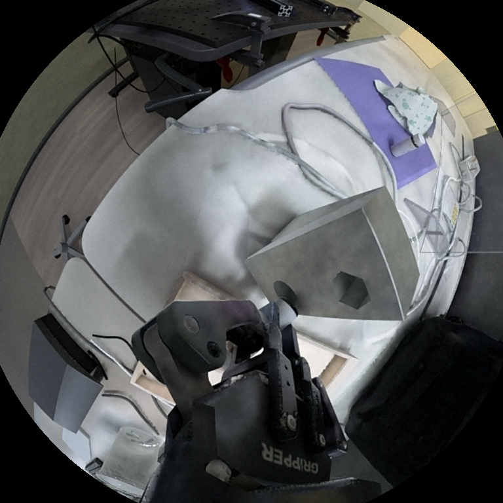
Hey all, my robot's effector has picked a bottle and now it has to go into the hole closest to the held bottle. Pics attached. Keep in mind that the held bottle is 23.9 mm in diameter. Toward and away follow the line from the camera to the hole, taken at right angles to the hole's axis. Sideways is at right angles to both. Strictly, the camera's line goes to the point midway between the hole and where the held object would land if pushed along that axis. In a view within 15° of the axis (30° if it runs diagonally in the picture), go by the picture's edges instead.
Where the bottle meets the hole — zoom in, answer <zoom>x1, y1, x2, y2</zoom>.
<zoom>200, 260, 350, 410</zoom>
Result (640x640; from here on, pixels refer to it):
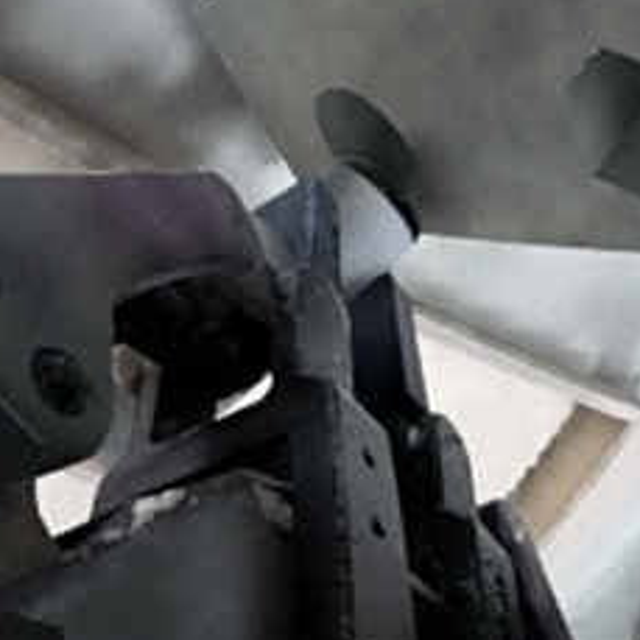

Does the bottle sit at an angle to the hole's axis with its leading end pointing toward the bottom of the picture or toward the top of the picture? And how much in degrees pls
1° up

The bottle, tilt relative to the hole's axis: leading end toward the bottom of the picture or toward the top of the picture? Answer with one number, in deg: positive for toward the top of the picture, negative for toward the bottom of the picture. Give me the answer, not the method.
1

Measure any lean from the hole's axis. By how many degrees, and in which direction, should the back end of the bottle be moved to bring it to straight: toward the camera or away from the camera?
10°, toward the camera

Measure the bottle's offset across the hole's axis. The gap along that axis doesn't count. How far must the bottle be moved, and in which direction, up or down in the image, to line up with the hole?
10.0 mm up
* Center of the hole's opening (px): (365, 146)
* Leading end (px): (383, 194)
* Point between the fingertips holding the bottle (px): (318, 263)
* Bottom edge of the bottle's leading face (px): (421, 235)
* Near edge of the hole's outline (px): (391, 121)
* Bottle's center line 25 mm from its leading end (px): (293, 276)
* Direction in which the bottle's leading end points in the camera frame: [0.76, -0.57, 0.31]
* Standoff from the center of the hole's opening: 3.3 mm
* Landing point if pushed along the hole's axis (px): (394, 185)
